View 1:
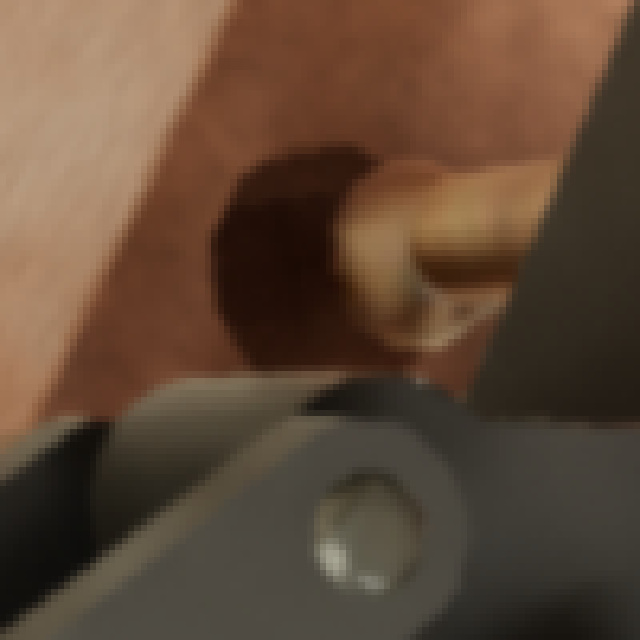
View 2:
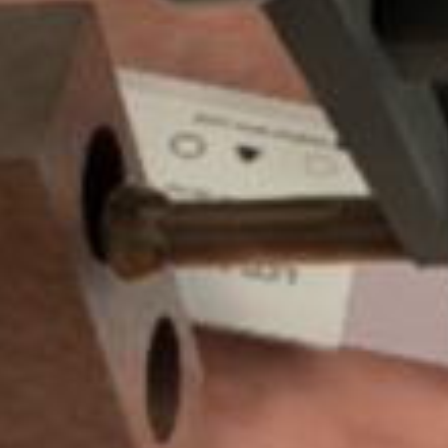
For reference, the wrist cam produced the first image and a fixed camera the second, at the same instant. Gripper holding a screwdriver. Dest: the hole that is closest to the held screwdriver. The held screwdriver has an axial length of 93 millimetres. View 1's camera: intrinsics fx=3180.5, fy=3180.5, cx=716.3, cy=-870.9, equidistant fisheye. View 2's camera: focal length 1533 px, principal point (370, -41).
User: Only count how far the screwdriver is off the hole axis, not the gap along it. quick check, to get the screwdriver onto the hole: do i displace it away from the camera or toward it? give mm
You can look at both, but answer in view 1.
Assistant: toward the camera, 3.1 mm

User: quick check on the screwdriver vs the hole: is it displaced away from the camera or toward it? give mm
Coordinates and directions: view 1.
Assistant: away from the camera, 3.1 mm
